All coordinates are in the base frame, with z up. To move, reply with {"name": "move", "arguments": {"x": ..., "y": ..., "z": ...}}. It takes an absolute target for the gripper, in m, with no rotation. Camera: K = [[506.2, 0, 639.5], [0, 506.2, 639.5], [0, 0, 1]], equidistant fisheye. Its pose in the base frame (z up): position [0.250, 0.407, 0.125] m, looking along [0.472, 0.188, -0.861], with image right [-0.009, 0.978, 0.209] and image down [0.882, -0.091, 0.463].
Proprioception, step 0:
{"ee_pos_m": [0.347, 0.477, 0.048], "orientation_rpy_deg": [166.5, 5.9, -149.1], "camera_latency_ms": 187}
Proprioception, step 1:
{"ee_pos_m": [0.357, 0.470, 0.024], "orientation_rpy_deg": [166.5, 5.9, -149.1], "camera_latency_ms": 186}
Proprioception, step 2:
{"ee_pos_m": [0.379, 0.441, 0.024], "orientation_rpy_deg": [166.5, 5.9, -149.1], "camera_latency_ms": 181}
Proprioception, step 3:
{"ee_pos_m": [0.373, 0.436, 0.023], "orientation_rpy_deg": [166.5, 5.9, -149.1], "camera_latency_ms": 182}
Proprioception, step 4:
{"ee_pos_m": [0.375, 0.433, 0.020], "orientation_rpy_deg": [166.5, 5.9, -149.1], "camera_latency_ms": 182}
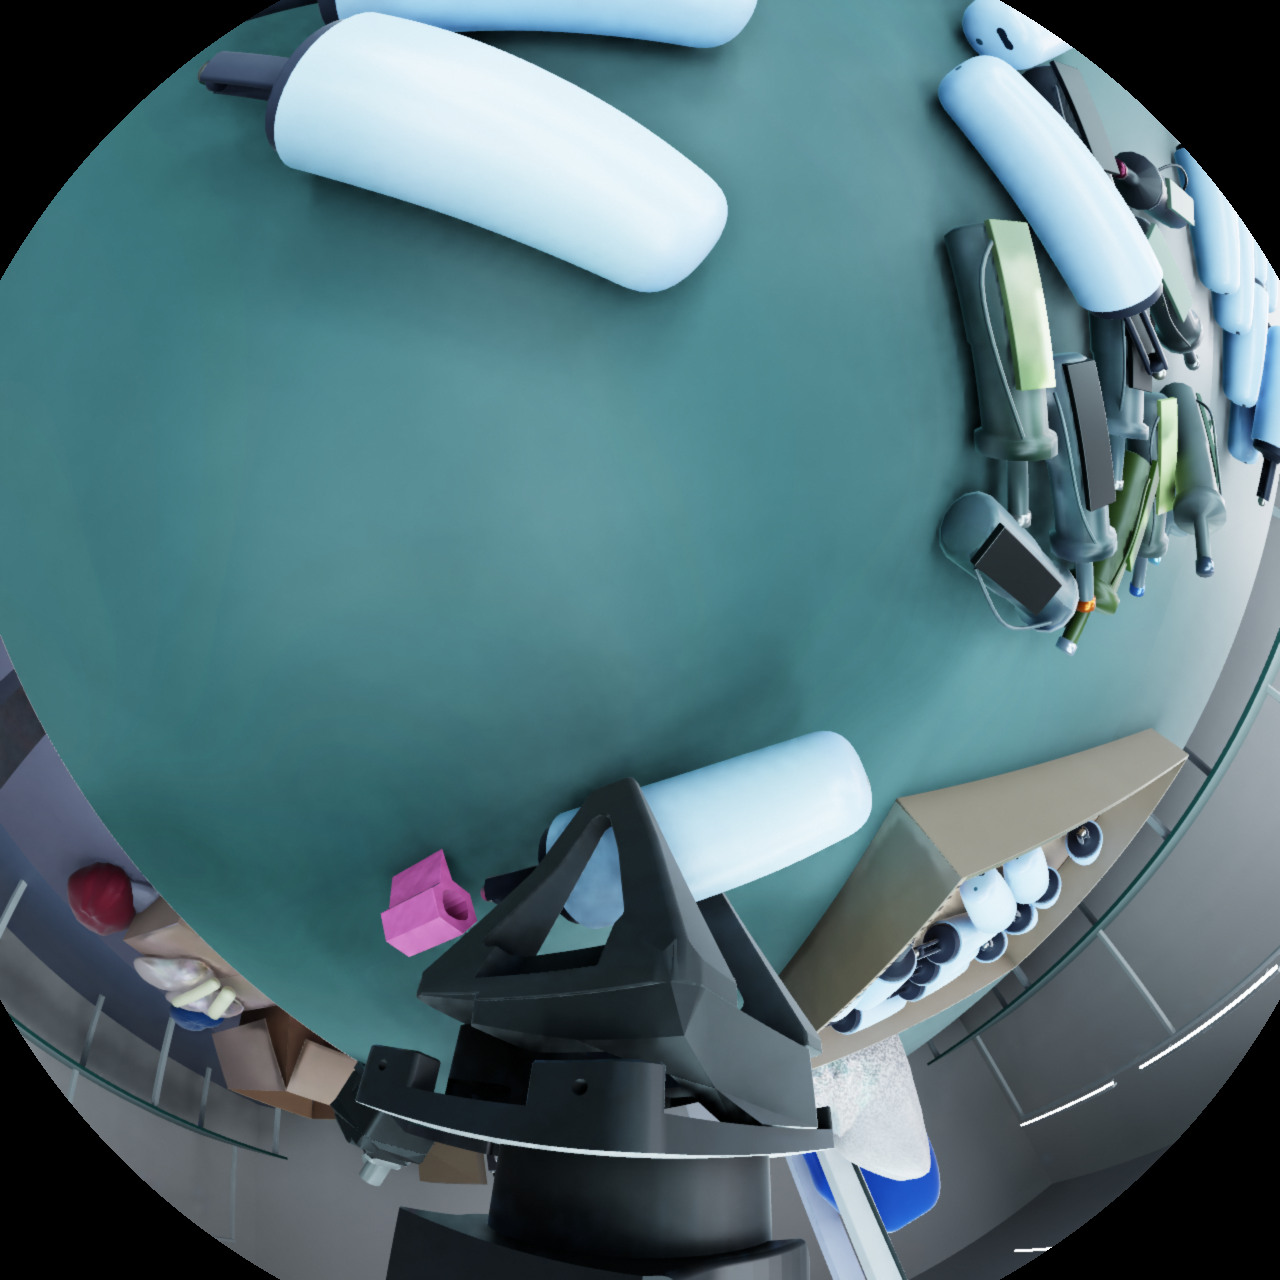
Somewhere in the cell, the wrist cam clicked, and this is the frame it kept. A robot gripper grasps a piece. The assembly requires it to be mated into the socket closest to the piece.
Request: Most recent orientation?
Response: [166.5, 5.9, -149.1]

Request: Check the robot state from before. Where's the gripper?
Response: [0.375, 0.433, 0.020]
